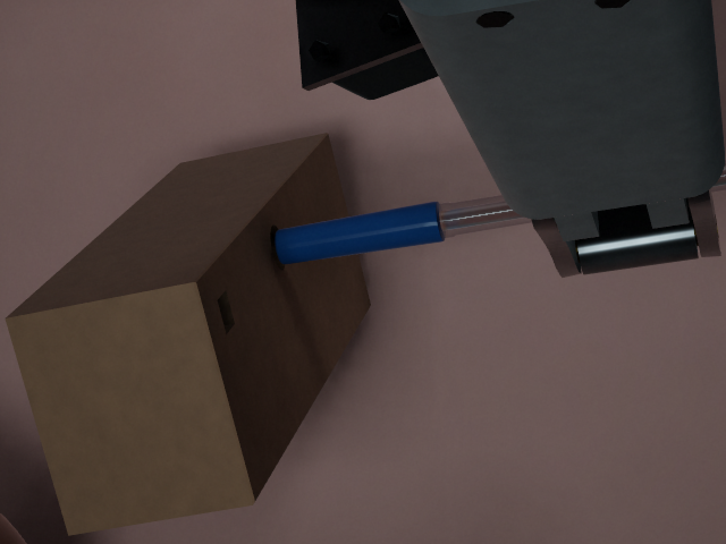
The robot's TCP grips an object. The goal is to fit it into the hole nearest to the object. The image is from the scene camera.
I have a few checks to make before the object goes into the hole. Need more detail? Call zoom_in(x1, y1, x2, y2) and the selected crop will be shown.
zoom_in(220, 130, 440, 350)
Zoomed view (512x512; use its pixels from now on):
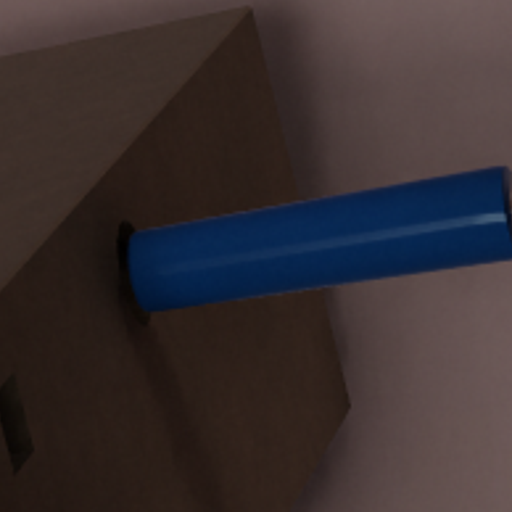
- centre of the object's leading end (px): x=136, y=272
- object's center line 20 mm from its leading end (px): x=319, y=243
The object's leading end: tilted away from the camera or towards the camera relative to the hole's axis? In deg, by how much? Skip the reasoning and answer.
0.7 degrees towards
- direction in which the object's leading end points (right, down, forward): [-0.96, 0.15, 0.22]
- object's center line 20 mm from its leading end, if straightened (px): x=318, y=237
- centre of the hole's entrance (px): x=134, y=273
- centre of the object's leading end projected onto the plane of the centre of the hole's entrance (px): x=118, y=276
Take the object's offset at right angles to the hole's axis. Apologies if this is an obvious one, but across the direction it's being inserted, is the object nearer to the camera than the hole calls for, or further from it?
nearer
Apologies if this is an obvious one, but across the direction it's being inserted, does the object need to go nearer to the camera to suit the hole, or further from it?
further
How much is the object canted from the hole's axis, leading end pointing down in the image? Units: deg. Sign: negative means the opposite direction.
-1.7
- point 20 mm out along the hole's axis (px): x=313, y=238
